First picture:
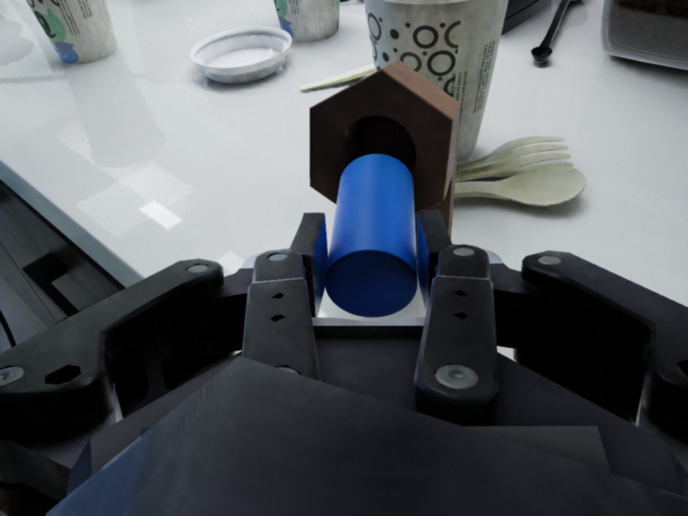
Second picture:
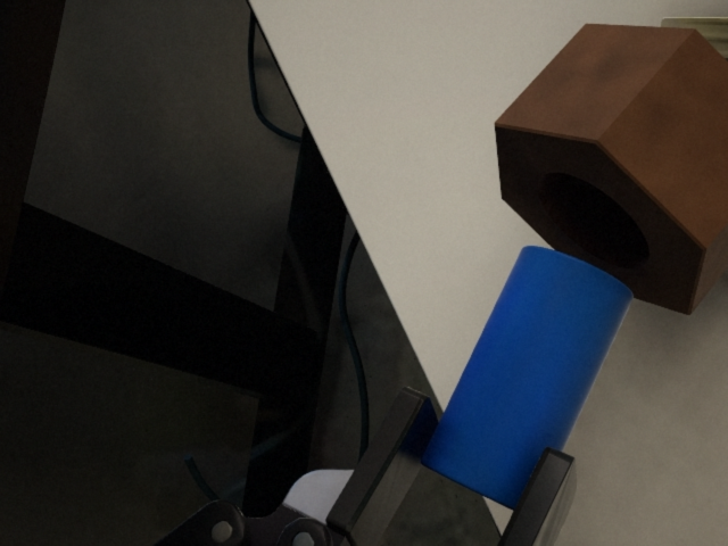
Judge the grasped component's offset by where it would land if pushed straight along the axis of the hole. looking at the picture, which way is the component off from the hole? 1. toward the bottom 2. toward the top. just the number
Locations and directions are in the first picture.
1

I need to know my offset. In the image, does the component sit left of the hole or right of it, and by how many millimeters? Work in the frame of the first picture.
Right of it, 2 mm

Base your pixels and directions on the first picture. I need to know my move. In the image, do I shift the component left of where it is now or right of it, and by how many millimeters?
Left of it, 2 mm

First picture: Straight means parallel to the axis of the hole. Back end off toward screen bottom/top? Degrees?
Toward screen bottom, 14°

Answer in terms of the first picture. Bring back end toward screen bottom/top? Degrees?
Toward screen top, 14°

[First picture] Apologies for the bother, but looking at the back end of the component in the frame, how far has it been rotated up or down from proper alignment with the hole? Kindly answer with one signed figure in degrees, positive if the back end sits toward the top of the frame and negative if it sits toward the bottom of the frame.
-14°

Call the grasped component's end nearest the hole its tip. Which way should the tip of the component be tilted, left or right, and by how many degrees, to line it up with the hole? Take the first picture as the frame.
Right, 11 degrees

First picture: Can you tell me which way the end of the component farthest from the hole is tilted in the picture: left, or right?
Right

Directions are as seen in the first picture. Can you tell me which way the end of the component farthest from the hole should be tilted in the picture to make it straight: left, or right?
Left
